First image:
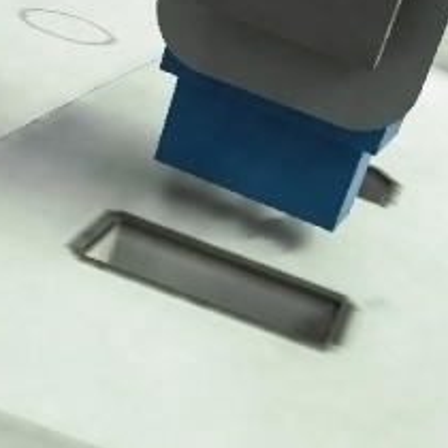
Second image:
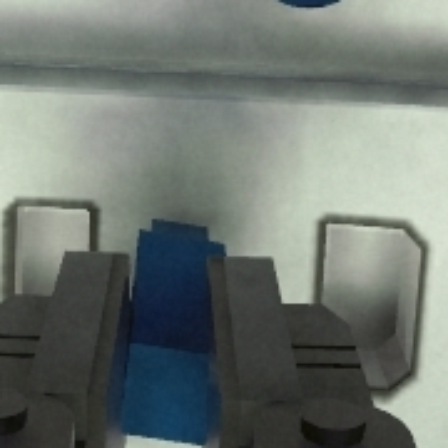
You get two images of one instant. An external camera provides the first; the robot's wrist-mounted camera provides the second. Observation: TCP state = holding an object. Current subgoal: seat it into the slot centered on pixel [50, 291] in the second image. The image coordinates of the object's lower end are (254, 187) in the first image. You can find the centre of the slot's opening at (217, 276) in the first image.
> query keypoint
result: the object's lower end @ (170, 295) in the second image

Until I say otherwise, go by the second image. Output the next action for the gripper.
Roll the object 4.3° counterclockwise, as seen from its back end. Move the object 14 mm left and 2 mm farther from the camera. Then push it straight in.
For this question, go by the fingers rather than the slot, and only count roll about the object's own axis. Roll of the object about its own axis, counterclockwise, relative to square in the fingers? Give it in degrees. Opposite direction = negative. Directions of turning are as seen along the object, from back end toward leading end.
-5.4
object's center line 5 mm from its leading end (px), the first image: (270, 139)
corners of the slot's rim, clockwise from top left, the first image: (78, 251), (118, 215), (341, 299), (325, 343)
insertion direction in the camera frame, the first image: [-0.36, 0.89, 0.27]
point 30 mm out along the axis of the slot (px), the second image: (26, 405)
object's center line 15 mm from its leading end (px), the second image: (170, 349)
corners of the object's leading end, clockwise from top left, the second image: (151, 218), (208, 224), (189, 371), (133, 365)
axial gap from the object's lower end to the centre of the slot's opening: 3 mm
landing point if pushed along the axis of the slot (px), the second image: (170, 286)
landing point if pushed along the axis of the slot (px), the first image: (244, 216)
